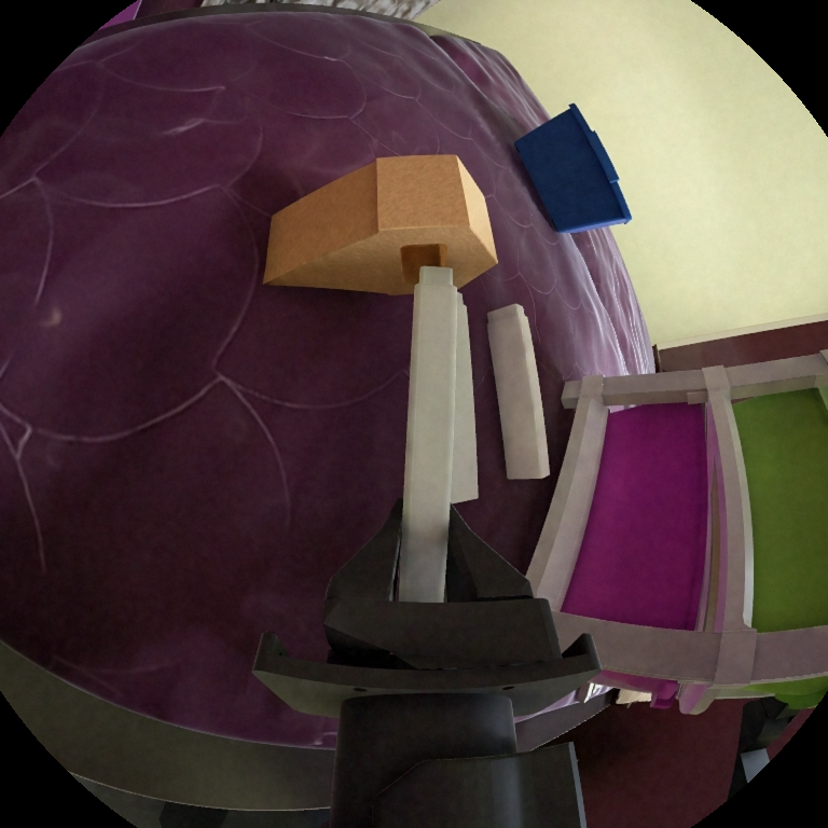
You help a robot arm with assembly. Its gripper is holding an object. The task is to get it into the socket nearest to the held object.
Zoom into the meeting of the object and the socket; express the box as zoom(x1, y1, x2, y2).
zoom(220, 160, 680, 620)
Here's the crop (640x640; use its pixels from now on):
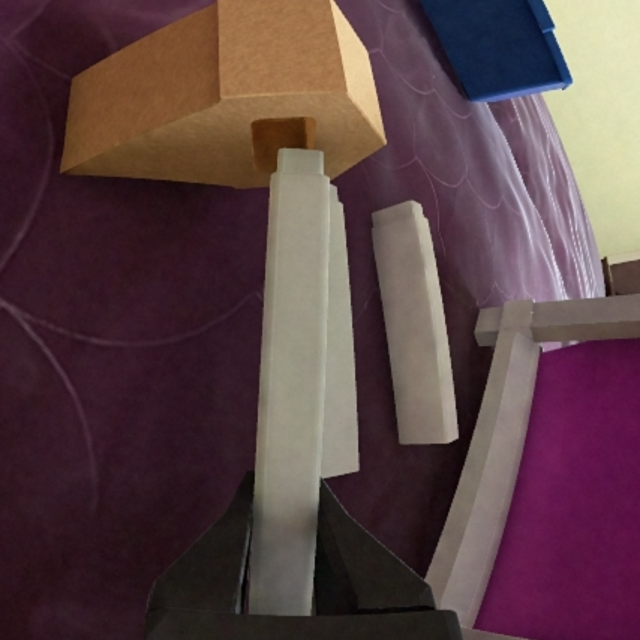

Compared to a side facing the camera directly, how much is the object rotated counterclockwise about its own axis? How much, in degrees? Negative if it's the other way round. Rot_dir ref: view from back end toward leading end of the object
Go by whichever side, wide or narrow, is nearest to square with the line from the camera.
-3

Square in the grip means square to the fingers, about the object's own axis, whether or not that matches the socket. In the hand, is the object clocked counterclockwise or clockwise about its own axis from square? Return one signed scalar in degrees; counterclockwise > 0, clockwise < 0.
1

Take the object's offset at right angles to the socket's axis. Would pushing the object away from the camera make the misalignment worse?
Yes

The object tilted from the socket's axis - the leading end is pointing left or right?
Right

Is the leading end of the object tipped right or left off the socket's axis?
Right

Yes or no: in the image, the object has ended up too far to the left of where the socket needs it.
No

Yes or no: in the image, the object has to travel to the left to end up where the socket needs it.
Yes

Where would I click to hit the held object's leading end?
(298, 171)

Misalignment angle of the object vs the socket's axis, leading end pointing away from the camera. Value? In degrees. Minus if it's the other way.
1

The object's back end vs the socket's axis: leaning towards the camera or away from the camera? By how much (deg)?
Towards, 1 degree

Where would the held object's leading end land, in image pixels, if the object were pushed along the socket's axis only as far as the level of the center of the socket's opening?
(297, 164)

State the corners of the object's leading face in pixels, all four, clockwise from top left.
(278, 147), (324, 150), (314, 191), (275, 188)

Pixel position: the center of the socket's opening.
(282, 147)
